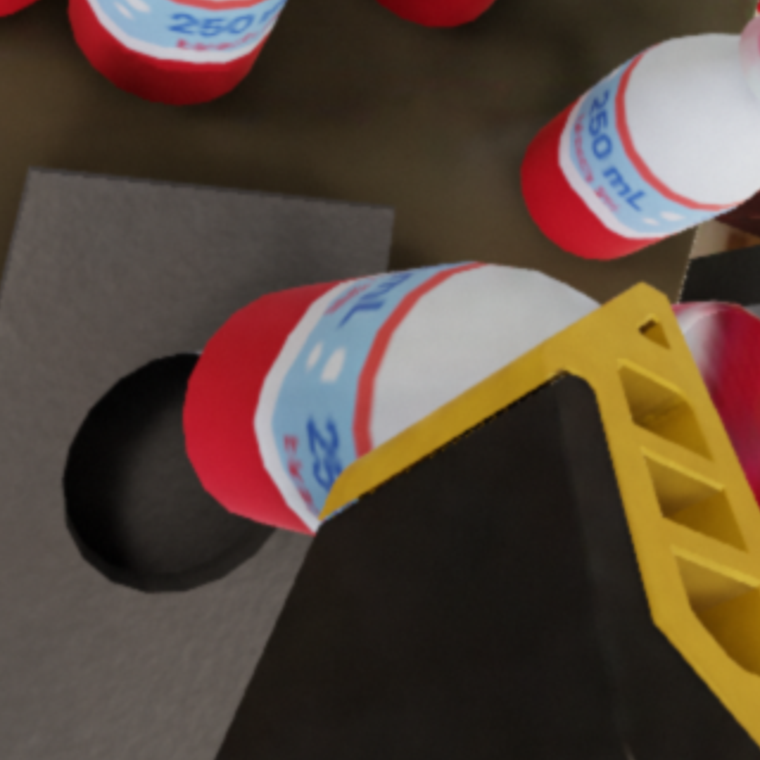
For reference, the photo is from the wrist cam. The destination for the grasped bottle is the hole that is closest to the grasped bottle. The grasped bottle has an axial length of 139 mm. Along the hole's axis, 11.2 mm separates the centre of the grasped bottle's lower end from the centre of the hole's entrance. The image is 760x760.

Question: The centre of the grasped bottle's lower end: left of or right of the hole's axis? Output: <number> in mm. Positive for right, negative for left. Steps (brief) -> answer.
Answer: Leading end at [287, 401], hole at [187, 467]
Gap along the axis ≈ 11.2 mm
Pushed straight in, it lands at [279, 400]
Its miss has a component of 82.9 px right
Scale that way ≈ 4.93 px/mm
Offset = 82.9 / 4.93 = 16.8 mm
Answer: 16.8

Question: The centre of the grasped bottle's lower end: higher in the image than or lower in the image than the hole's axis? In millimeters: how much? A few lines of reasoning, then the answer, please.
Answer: Leading end at [287, 401], hole at [187, 467]
Gap along the axis ≈ 11.2 mm
Pushed straight in, it lands at [279, 400]
Its miss has a component of 66.1 px up in the image
Scale that way ≈ 4.92 px/mm
Offset = 66.1 / 4.92 = 13.4 mm
Answer: 13.4 mm higher

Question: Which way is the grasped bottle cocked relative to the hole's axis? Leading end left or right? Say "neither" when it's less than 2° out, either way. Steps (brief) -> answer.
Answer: Leading end at [287, 401]
50 mm back along its center line: [395, 404]
If it were straight, that would be at [334, 405]
The difference has a component of 62.6 px right
At about 5.68 px/mm, that's 62.6 / 5.68 = 11.0 mm
Its back end leans asin(11.0 / 50) = 13° that way, so its leading end points left
Answer: left

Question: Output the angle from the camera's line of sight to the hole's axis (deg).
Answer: 6

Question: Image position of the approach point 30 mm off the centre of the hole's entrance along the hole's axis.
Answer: [201, 478]

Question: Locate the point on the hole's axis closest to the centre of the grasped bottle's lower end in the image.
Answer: [192, 471]
